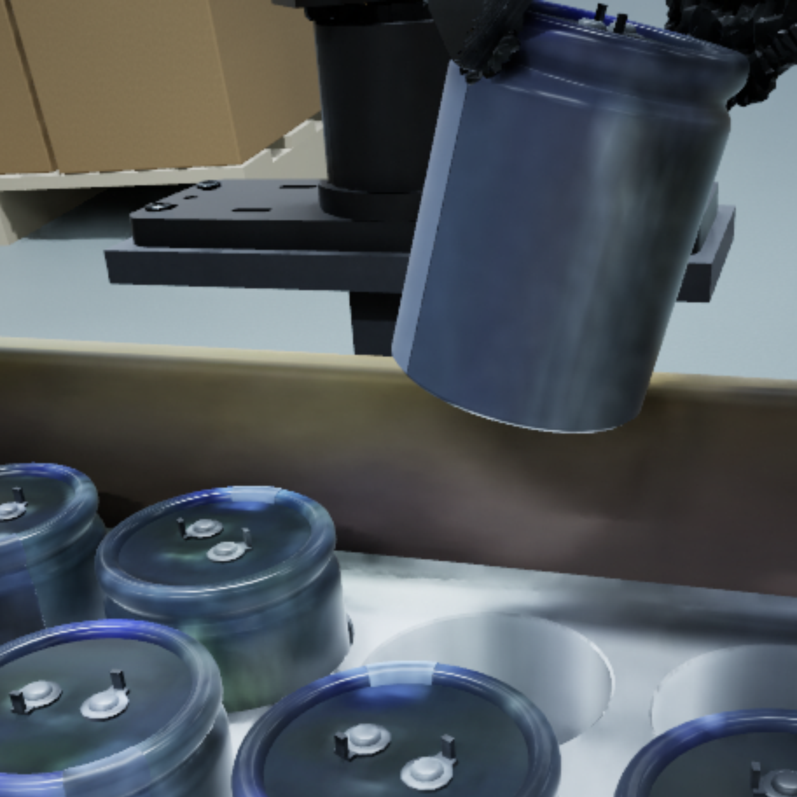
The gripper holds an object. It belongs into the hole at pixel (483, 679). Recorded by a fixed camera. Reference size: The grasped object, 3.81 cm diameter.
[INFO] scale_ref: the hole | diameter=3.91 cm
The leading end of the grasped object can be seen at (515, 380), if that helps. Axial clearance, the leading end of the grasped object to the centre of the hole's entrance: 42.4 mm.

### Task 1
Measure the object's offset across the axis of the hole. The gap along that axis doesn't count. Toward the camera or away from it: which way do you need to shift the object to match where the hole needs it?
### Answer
Toward

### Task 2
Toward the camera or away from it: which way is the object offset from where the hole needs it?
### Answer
Away

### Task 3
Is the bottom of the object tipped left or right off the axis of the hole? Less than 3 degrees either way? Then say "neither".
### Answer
left

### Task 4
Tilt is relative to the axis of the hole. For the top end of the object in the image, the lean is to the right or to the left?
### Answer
right

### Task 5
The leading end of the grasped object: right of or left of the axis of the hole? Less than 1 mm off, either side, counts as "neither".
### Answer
right

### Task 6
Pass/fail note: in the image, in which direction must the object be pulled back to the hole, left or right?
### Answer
Left

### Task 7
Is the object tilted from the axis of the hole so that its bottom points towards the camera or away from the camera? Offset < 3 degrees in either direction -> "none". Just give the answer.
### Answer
none
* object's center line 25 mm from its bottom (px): (558, 215)
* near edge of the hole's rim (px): (483, 759)
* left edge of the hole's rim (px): (356, 682)
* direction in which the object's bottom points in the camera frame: [-0.20, 0.85, 0.48]
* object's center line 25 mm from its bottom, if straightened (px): (511, 210)
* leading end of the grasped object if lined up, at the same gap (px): (472, 424)
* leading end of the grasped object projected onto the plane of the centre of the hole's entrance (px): (520, 621)
